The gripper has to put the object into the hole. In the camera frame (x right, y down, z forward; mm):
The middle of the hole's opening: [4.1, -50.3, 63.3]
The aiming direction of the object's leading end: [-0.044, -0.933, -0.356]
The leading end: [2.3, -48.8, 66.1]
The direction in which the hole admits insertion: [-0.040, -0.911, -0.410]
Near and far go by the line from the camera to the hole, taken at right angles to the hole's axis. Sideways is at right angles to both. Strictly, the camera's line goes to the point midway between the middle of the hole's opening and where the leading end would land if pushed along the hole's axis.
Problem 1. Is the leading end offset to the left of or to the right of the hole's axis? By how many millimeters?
left, 1.9 mm

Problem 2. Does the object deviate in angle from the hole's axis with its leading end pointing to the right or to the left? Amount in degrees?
0 degrees

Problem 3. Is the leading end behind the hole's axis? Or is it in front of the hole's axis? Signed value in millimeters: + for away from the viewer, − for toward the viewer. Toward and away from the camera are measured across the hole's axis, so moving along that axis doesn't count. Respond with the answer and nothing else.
1.8

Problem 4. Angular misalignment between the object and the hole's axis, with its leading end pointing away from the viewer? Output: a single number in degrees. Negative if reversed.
3
